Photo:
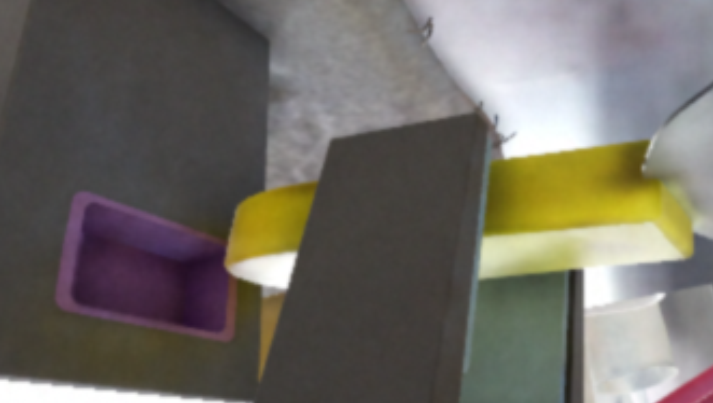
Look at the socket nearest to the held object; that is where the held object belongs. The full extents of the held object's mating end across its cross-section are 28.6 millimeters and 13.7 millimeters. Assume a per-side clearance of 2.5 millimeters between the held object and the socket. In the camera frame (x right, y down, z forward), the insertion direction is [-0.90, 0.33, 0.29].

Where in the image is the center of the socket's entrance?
[160, 271]

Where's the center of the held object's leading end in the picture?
[250, 250]

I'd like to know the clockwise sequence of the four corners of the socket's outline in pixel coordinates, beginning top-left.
[85, 198], [230, 248], [225, 334], [67, 302]

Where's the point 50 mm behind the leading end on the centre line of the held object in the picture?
[447, 228]

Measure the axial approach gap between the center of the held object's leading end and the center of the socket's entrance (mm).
1 mm

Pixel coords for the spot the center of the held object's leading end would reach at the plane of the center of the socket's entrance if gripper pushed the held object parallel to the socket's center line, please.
[244, 252]

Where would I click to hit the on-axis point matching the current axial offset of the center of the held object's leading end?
[166, 269]

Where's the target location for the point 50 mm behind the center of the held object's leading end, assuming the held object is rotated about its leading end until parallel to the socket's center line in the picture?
[447, 180]

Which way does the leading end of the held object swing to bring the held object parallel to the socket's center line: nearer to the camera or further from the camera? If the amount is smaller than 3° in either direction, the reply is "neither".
nearer

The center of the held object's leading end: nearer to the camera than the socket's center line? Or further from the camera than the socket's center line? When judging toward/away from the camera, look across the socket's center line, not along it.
further

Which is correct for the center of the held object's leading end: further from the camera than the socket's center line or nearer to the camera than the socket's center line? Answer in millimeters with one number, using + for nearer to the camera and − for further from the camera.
-23

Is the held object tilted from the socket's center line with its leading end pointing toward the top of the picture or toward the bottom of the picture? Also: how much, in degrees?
up, 10.0°

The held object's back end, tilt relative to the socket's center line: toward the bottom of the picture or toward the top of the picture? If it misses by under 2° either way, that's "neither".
down
